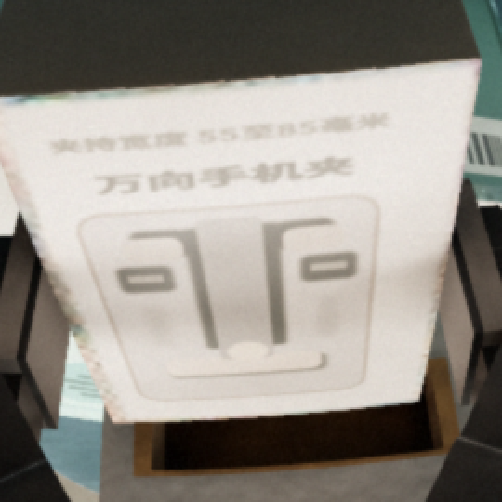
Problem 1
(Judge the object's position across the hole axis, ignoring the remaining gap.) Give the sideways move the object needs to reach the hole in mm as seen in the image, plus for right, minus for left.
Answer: +5.6 mm
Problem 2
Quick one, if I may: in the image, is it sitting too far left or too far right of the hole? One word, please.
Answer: left
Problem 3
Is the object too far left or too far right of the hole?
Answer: left
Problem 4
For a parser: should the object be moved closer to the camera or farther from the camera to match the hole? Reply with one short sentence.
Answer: It should be moved closer to the camera.
